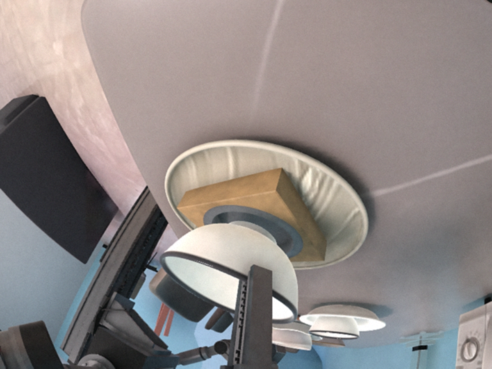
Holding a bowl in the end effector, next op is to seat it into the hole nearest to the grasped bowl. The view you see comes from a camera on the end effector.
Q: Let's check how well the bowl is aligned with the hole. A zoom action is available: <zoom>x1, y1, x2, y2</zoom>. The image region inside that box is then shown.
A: <zoom>160, 150, 350, 340</zoom>
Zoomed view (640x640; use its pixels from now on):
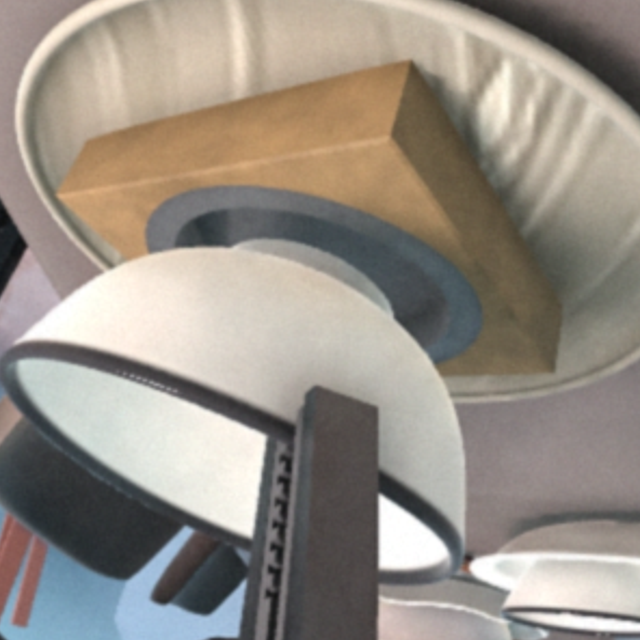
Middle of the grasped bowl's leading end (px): (307, 294)
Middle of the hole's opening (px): (308, 293)
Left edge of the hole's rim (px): (174, 248)
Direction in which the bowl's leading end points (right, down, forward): [0.37, -0.67, 0.65]
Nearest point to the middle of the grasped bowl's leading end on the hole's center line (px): (302, 311)
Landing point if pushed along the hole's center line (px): (313, 276)
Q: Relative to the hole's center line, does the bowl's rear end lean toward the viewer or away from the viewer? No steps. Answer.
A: Toward
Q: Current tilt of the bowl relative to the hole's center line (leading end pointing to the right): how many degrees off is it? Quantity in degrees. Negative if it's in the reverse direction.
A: 5
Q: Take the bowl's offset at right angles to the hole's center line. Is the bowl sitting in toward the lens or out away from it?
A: in
